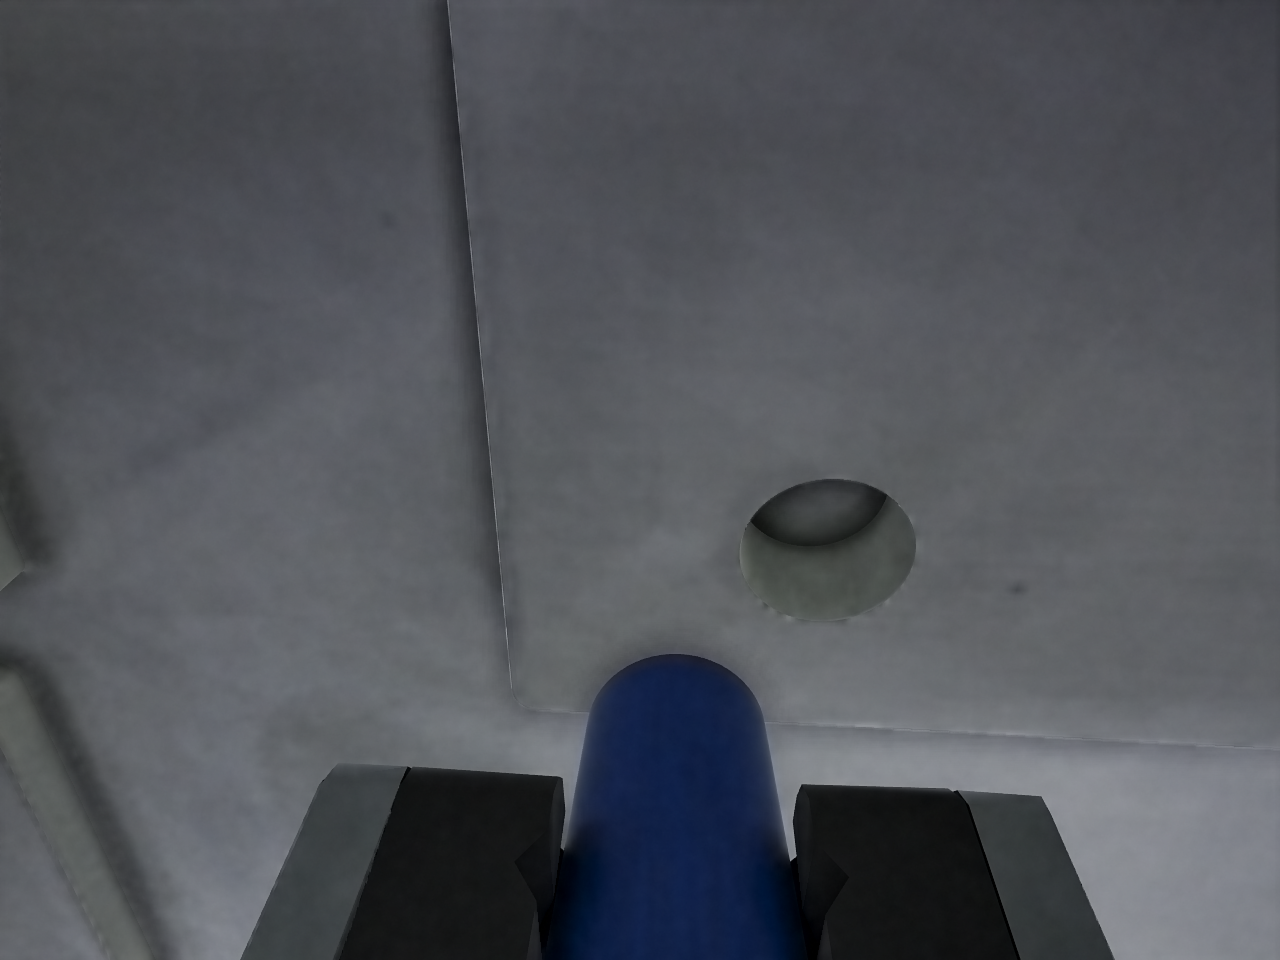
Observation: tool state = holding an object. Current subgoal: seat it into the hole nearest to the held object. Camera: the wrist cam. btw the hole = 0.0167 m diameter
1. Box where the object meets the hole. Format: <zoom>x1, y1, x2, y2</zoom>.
<zoom>290, 220, 1030, 960</zoom>
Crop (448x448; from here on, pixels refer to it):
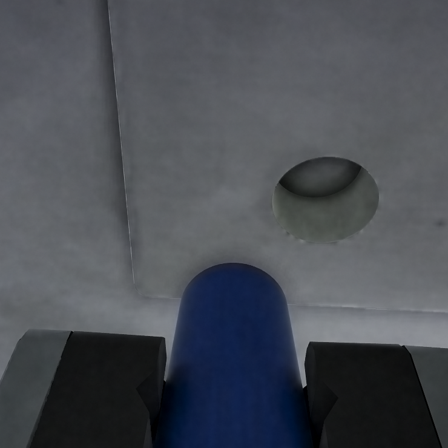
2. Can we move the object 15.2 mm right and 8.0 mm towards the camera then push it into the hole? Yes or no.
No. Tilt the object's tail end 3 degrees left and 15 degrees away from the camera, pivoting on its leading end. Then make that move, and push it straight in.
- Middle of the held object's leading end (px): (233, 310)
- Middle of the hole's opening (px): (325, 202)
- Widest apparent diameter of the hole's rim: 106 px
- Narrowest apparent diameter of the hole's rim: 84 px
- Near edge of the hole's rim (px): (324, 157)
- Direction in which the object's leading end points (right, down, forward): [0.04, -0.27, 0.96]
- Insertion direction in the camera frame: [0.07, -0.51, 0.86]
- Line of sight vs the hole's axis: 36 degrees
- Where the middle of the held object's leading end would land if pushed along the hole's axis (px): (236, 245)
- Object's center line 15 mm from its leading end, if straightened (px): (229, 400)
